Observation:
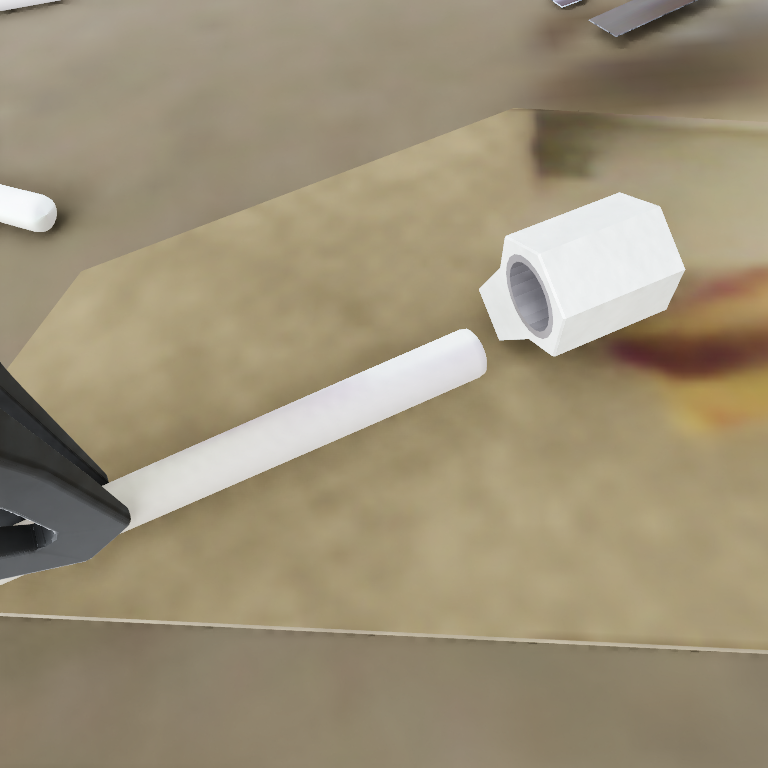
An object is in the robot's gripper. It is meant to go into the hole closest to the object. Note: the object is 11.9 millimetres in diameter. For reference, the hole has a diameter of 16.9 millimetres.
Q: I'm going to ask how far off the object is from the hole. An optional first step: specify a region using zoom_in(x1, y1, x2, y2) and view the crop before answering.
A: zoom_in(290, 140, 630, 480)
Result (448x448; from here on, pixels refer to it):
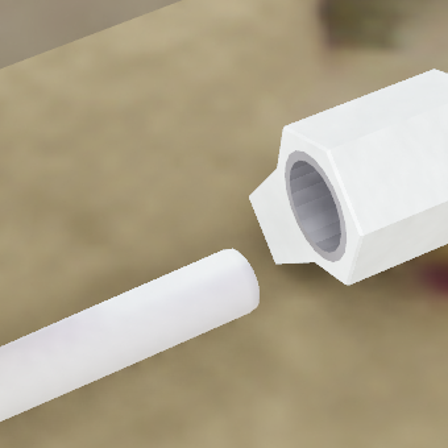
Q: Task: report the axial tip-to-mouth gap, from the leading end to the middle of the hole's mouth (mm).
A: 14.7
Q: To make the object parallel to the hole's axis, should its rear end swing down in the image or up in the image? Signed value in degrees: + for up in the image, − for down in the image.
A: 1
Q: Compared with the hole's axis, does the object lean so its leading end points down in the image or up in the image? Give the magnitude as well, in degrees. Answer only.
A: 1° up
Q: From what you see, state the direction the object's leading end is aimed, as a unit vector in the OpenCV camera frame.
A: [0.90, -0.39, 0.18]
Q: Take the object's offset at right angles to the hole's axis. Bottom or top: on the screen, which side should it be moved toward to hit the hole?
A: top
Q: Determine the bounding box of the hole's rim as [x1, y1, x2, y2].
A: [290, 160, 340, 252]
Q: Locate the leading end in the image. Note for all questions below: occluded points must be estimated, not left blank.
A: (247, 276)
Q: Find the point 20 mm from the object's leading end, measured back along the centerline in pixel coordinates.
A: (144, 321)
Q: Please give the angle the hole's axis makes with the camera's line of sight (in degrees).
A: 67
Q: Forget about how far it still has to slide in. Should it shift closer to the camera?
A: Yes
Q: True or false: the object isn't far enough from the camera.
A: False
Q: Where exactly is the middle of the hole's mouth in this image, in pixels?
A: (314, 206)
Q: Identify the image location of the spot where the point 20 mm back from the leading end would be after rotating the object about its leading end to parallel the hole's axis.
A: (143, 319)
